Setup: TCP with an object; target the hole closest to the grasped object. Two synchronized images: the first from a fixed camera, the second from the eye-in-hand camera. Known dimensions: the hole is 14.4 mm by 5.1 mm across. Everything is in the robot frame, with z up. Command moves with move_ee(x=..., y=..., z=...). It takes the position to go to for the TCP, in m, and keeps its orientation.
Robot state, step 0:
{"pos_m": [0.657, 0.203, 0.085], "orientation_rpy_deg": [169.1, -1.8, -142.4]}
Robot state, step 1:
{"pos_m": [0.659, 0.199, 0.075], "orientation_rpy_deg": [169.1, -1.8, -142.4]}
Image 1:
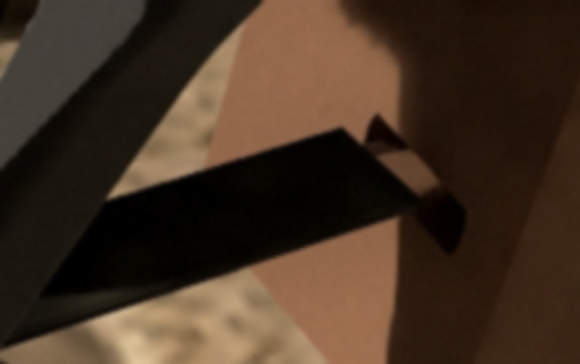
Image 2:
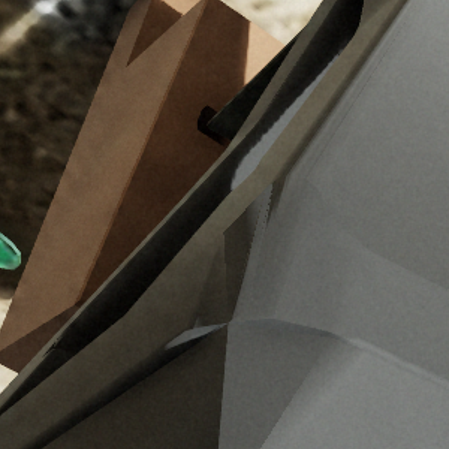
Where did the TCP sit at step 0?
[0.657, 0.203, 0.085]
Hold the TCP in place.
move_ee(x=0.659, y=0.199, z=0.075)
